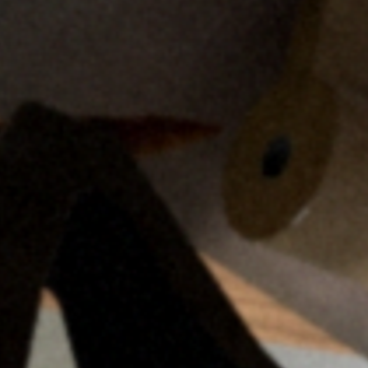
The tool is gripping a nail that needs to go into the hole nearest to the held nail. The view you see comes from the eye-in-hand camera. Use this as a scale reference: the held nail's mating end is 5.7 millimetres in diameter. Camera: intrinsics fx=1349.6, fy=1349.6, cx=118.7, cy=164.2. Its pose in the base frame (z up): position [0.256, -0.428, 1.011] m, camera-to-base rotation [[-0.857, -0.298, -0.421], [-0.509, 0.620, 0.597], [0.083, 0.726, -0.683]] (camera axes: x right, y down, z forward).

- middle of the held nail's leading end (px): (218, 129)
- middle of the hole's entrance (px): (276, 157)
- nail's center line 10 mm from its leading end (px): (172, 133)
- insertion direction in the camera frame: [0.83, 0.33, 0.45]
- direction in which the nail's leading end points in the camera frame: [0.67, -0.07, 0.74]
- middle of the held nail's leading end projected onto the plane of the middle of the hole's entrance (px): (285, 158)
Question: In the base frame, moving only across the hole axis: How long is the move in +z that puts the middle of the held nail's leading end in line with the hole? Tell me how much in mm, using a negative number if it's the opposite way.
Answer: -1.8
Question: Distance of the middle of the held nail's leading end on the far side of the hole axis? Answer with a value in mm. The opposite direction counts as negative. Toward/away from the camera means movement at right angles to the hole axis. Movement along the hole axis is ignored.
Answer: -2.4
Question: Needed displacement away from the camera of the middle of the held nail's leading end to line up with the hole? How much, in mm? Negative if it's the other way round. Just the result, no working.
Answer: 2.4
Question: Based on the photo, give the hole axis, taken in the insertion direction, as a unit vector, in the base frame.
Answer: [-1.00, 0.06, 0.00]
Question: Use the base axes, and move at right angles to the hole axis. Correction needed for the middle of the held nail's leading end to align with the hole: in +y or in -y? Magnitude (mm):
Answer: 1.7 mm +y
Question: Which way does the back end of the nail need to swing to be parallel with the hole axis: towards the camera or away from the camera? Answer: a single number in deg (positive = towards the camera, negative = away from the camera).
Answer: -25
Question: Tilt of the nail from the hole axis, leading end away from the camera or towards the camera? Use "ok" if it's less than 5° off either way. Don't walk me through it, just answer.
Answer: away
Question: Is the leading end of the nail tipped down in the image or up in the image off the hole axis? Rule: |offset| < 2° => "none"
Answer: up
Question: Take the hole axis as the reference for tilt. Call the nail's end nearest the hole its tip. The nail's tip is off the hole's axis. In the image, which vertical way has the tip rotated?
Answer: Up
